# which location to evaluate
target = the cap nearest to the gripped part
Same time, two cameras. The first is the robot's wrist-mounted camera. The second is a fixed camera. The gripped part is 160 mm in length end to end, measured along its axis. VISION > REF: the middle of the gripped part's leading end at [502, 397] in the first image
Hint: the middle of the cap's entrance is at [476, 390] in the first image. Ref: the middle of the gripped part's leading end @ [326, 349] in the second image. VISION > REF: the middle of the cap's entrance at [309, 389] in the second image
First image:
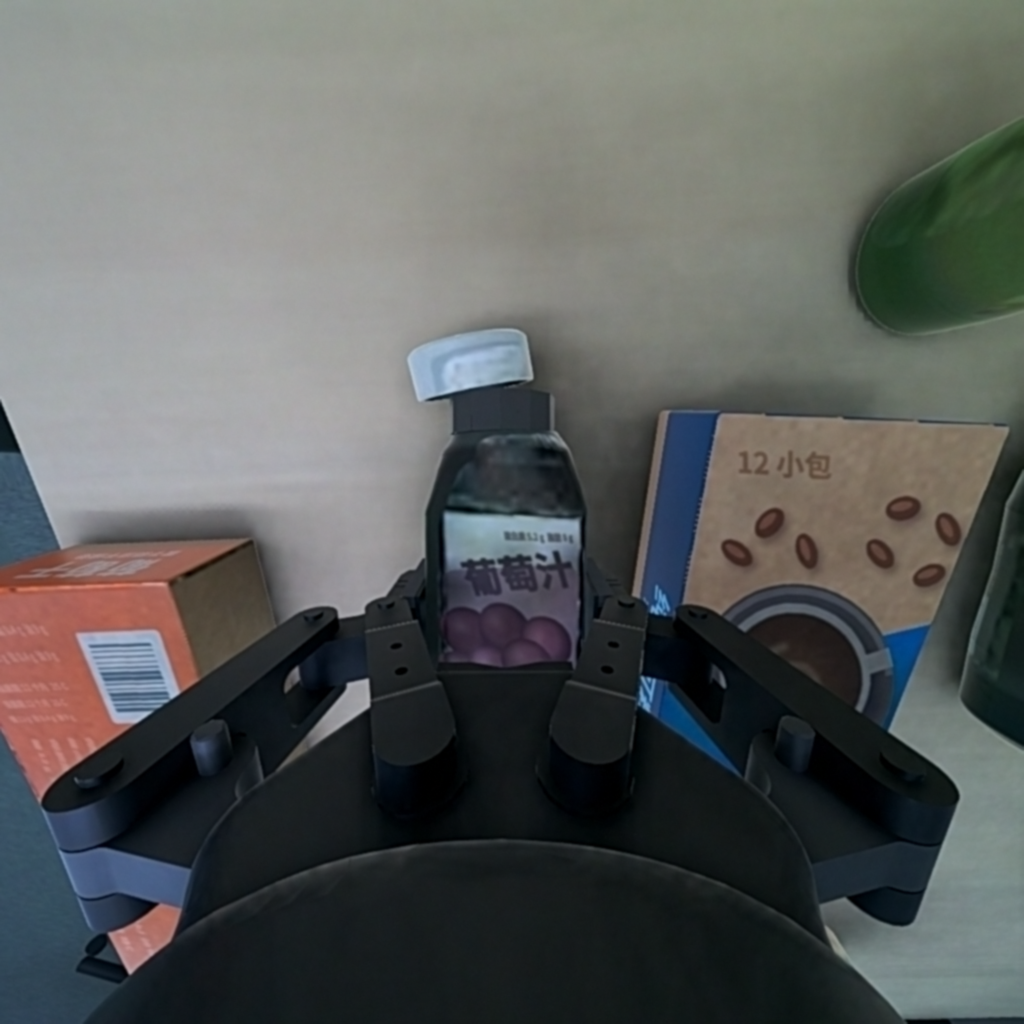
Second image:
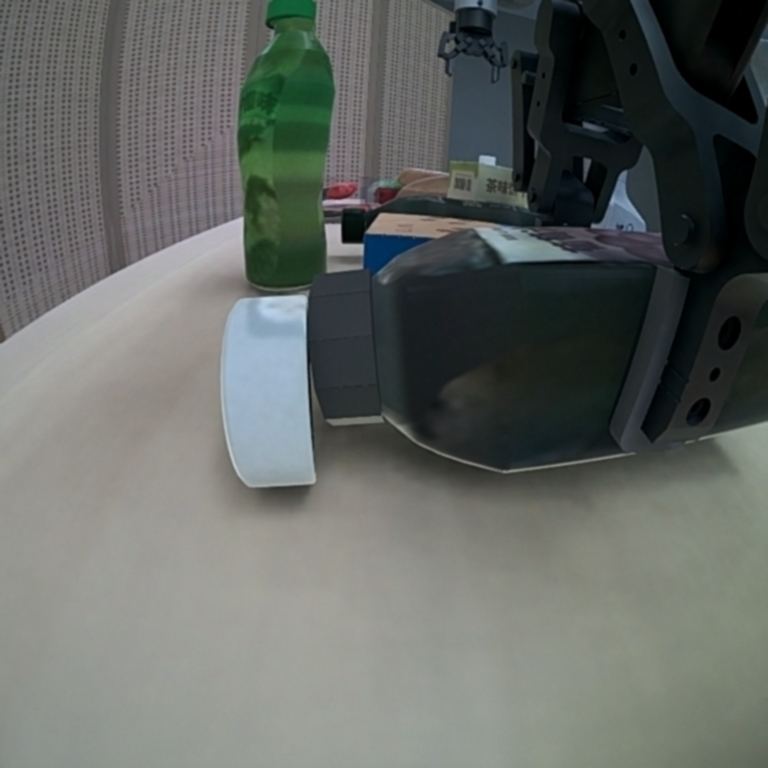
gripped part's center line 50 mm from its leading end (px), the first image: [503, 536]
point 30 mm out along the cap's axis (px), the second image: [435, 383]
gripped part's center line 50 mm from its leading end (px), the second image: [528, 332]
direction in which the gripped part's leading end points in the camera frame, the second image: [-0.99, 0.08, 0.05]
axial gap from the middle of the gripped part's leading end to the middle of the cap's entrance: 4.5 mm
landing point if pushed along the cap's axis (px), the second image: [308, 349]
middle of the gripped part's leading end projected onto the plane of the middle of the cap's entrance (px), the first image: [499, 384]
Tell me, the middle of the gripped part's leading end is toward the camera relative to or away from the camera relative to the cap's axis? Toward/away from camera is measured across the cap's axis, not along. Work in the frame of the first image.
toward
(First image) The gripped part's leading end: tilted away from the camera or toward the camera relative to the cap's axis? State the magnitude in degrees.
away, 8°
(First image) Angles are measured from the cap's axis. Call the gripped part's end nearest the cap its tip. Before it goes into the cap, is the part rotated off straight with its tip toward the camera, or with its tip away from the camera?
It's rotated with its tip away from the camera.
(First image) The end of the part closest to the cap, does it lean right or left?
It leans right.
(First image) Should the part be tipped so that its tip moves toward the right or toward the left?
Its tip should move toward the left.
